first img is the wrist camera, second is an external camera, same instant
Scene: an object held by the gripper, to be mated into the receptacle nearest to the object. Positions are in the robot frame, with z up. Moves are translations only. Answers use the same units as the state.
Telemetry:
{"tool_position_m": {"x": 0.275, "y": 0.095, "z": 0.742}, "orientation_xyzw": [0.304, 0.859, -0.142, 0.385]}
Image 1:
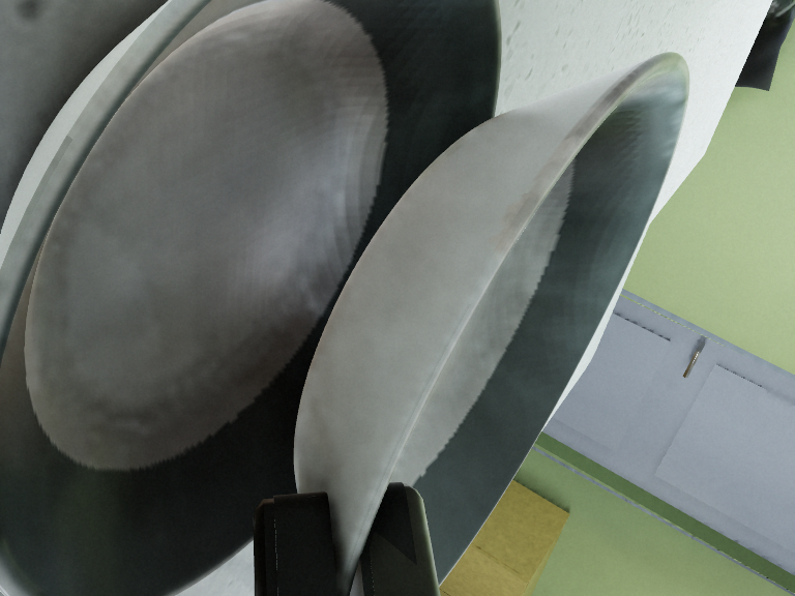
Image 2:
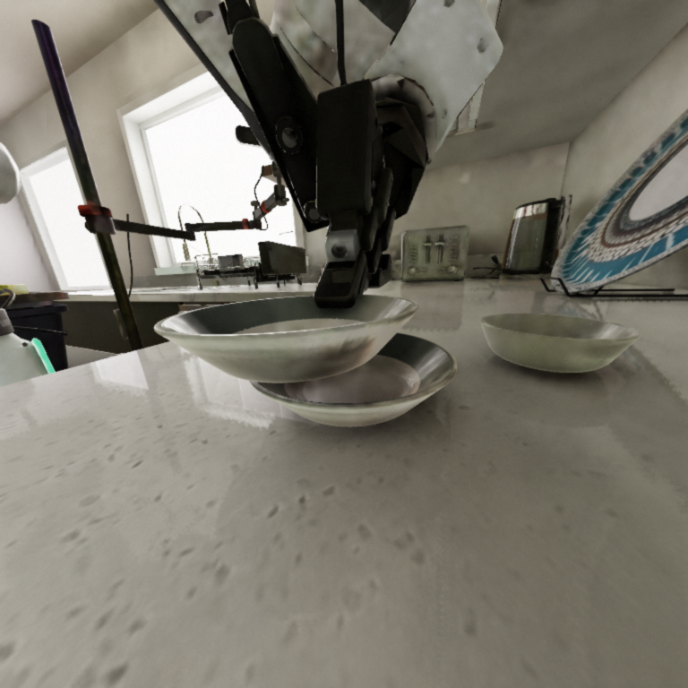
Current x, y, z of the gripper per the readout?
{"x": 0.275, "y": 0.095, "z": 0.742}

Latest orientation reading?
[0.304, 0.859, -0.142, 0.385]

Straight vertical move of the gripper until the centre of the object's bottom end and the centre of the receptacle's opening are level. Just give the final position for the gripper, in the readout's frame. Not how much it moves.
{"x": 0.275, "y": 0.095, "z": 0.737}
